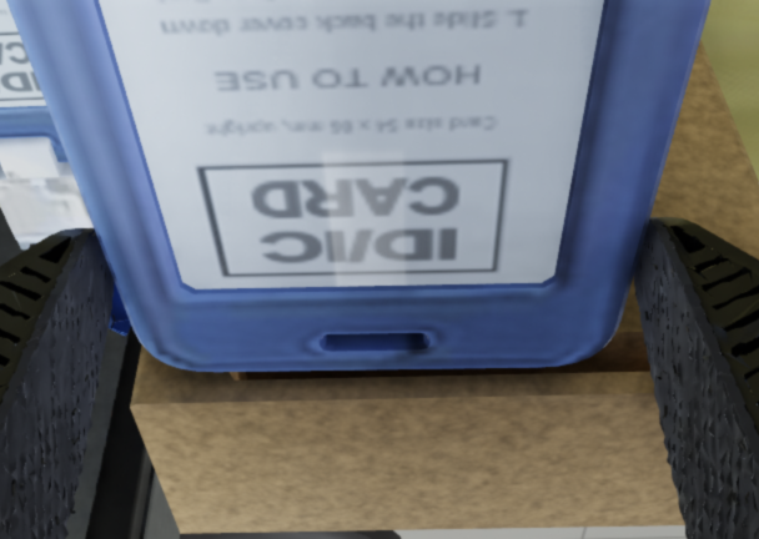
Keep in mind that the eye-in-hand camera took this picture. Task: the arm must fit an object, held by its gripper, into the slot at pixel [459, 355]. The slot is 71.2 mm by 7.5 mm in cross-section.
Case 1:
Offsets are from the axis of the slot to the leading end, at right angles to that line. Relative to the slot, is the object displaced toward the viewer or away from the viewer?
Toward the viewer
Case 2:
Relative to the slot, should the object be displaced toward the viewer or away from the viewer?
Away from the viewer
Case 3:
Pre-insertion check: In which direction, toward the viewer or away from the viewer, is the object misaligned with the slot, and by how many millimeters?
Toward the viewer, 3.4 mm
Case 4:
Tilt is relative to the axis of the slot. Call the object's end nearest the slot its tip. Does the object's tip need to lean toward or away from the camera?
It needs to lean toward the camera.
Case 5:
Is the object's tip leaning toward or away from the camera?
It's leaning away from the camera.
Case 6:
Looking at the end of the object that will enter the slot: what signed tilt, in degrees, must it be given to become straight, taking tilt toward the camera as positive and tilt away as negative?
2°
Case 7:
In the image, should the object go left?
No
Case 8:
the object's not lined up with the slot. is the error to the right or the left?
to the left
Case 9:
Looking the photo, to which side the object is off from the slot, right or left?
Left
